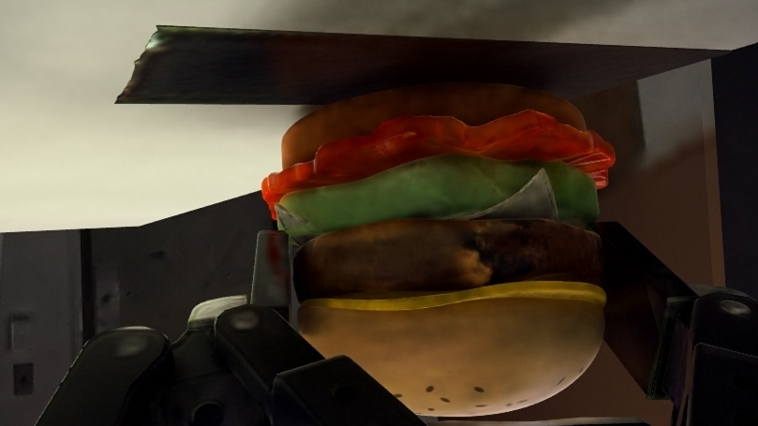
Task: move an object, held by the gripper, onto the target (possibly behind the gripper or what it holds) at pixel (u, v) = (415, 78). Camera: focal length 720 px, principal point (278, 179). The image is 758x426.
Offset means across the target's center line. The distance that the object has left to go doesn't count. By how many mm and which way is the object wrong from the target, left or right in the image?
0.6 mm right

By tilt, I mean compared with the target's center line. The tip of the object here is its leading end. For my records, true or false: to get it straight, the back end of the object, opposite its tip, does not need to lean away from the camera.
False

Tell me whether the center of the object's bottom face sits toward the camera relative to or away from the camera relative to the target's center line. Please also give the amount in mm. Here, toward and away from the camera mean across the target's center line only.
Away, 27.6 mm

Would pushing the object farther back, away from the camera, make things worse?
Yes
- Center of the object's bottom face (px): (422, 132)
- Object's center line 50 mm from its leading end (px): (442, 346)
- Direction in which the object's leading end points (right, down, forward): [-0.04, -0.97, 0.24]
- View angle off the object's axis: 73°
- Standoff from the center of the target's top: 6.9 mm
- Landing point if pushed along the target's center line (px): (420, 103)
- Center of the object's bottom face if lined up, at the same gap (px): (417, 112)
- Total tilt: 8°
